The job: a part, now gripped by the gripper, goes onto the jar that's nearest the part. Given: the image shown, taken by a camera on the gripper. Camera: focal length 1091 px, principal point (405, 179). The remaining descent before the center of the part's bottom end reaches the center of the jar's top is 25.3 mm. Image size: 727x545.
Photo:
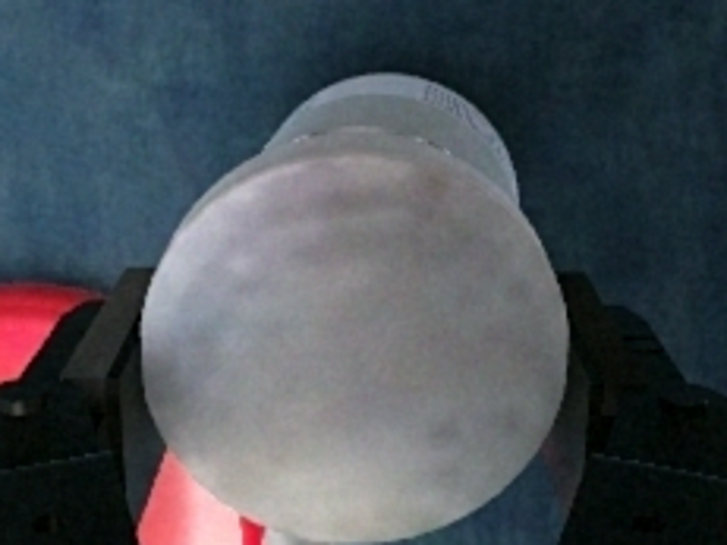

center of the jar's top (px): (364, 280)
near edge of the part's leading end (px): (412, 138)
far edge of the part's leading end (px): (305, 496)
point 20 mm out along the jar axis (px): (347, 334)
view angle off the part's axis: 25°
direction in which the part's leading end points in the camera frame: [-0.03, -0.29, 0.96]
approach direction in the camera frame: [0.08, -0.28, 0.96]
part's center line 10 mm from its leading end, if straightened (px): (346, 360)
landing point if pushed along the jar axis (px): (376, 257)

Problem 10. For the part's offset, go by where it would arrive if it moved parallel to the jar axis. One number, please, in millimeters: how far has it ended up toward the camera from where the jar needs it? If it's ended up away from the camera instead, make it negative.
+4.1 mm

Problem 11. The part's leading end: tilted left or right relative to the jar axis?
left

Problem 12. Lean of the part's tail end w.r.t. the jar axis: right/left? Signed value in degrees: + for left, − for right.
-6
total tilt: 6°
